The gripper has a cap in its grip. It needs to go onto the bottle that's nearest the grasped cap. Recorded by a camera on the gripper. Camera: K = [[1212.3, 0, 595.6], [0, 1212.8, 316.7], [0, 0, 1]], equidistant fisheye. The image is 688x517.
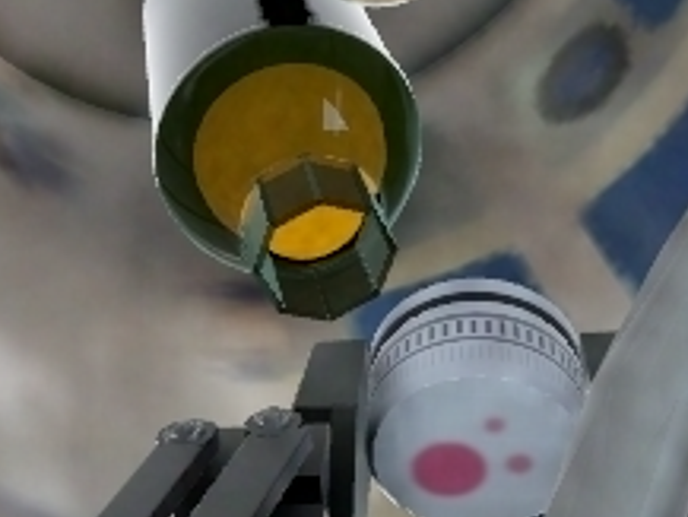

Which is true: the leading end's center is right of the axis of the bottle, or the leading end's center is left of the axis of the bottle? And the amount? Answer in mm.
Right, 15.0 mm
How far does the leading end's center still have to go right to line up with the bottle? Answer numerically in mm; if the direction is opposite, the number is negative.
-15.0
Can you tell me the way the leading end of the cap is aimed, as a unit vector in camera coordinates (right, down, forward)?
[-0.09, -0.60, 0.79]
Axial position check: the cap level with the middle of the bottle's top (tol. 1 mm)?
No
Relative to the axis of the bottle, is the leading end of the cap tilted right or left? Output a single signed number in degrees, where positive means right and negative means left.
15
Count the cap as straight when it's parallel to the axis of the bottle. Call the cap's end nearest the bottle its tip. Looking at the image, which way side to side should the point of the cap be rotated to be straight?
Left
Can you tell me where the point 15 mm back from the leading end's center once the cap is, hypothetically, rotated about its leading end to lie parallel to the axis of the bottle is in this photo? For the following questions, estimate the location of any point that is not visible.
(507, 434)
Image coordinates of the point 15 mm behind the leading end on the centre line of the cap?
(477, 438)
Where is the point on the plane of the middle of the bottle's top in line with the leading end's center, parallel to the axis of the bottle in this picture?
(416, 235)
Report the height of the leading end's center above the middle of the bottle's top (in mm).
34.6 mm
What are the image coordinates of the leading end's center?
(475, 364)
